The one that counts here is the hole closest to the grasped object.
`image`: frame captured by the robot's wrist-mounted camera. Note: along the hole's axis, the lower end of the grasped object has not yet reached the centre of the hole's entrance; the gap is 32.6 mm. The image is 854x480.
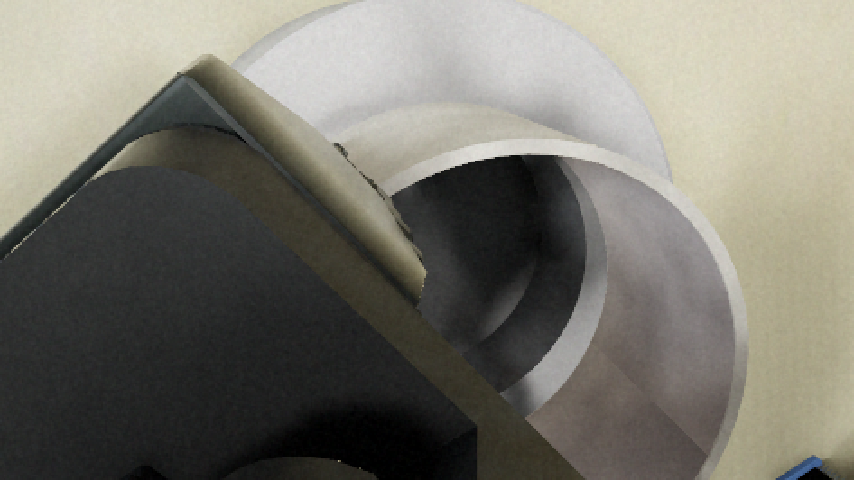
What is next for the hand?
Swing the grasped object's rear end 4.2 deg right, pivoting on its leading end. Move the grasped object 11 mm right and 7 mm toward the bottom of the picture. Then slide it straight in.
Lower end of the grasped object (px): (442, 292)
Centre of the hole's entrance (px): (446, 270)
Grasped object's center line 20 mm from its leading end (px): (467, 328)
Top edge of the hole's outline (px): (446, 114)
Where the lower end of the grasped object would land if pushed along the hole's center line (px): (403, 250)
